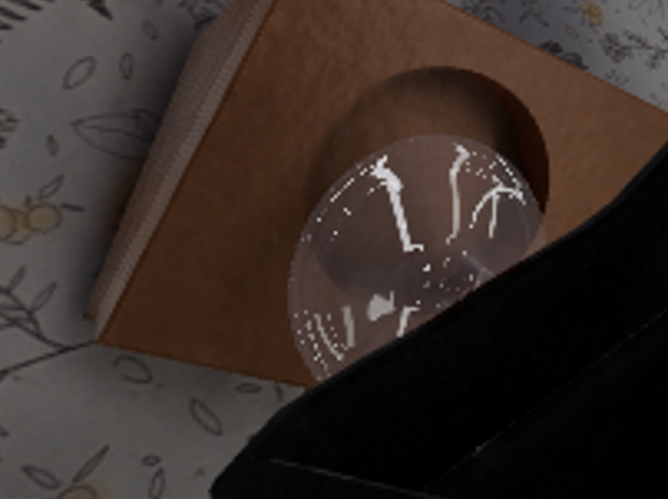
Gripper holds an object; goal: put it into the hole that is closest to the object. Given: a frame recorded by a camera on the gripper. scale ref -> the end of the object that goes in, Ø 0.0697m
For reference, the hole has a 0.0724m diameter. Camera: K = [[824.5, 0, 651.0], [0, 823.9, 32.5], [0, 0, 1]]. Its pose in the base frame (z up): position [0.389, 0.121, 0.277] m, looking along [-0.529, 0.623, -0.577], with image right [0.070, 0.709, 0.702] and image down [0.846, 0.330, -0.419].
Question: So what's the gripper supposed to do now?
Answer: Swing the object's tail end 8 degrees left and 4 degrees down in the image, pivoting on its leading end. Shift the object 10.8 mm right and 14.2 mm up in the image. Then push it straight in.
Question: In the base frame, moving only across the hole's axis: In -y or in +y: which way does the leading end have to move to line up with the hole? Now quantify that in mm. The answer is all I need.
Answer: +y, 5.0 mm
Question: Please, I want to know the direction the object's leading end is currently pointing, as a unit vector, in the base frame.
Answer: [-0.41, 0.02, -0.91]
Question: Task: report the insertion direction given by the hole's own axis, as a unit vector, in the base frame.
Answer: [-0.51, 0.13, -0.85]
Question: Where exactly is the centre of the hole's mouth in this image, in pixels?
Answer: (436, 190)
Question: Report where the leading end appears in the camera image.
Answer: (428, 270)
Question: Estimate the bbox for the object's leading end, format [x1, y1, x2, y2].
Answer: [286, 134, 542, 413]
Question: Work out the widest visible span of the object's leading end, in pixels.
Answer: 291 px
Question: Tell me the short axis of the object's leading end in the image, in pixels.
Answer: 241 px
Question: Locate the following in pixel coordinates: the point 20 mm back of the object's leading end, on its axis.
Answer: (465, 285)
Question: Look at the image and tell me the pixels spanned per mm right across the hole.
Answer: 3.4
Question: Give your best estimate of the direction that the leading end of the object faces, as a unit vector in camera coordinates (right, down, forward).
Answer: [-0.65, 0.04, 0.76]
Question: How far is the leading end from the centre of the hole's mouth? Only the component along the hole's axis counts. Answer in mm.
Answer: Unclear at this size: roughly 4 to 31 mm. A closer look would settle it.
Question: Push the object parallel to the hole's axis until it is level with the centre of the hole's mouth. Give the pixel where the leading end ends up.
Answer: (399, 244)
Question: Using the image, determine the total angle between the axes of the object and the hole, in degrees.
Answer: 9 degrees
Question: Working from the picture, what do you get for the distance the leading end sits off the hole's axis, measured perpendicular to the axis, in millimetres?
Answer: 17.9 mm
